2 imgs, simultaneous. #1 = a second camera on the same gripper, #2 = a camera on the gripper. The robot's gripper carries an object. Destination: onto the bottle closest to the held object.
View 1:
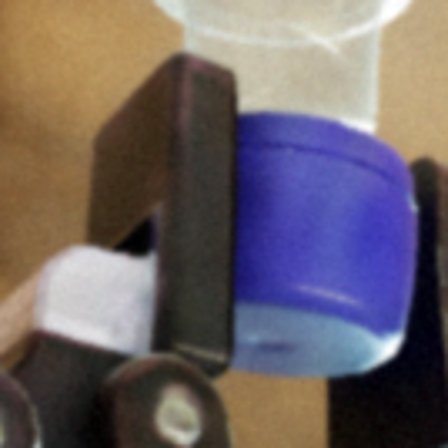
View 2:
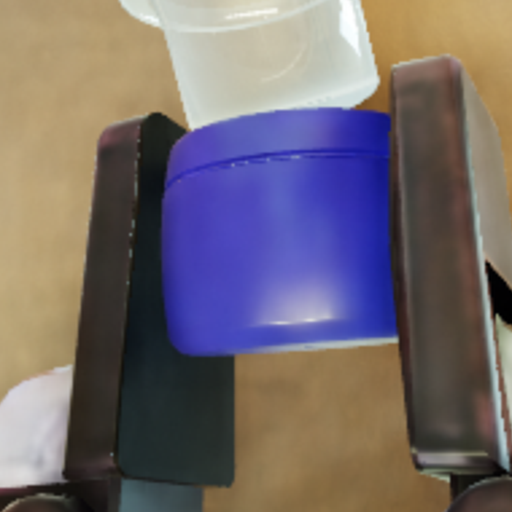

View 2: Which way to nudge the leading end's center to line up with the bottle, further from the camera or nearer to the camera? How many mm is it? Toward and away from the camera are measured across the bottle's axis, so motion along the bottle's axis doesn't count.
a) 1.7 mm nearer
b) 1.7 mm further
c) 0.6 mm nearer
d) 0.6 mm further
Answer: b
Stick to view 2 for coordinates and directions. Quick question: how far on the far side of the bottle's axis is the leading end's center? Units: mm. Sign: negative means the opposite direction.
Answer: -1.7
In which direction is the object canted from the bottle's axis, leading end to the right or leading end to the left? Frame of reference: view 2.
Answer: right
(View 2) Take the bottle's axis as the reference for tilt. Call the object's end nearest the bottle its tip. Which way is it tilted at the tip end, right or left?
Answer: right
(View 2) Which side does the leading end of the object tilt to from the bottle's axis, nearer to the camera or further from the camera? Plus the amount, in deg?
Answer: 0 degrees
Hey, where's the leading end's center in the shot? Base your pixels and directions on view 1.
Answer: (292, 167)
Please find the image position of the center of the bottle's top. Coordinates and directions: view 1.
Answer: (280, 127)
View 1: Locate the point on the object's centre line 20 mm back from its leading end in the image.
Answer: (270, 327)
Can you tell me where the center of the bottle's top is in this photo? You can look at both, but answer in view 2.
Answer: (284, 105)
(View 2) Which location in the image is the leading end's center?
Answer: (296, 143)
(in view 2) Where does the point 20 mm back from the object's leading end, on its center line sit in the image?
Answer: (309, 328)
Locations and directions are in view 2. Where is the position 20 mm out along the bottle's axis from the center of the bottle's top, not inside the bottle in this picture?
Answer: (327, 275)
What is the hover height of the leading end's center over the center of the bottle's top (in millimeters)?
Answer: 5.2 mm
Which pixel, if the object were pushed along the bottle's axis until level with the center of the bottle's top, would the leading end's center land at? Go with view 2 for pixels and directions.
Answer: (285, 100)
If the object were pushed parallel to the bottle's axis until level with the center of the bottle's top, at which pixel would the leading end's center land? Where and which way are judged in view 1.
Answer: (292, 125)
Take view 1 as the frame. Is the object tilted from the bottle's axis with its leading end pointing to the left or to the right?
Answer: right
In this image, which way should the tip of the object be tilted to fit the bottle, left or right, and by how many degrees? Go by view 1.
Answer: Left, 6 degrees
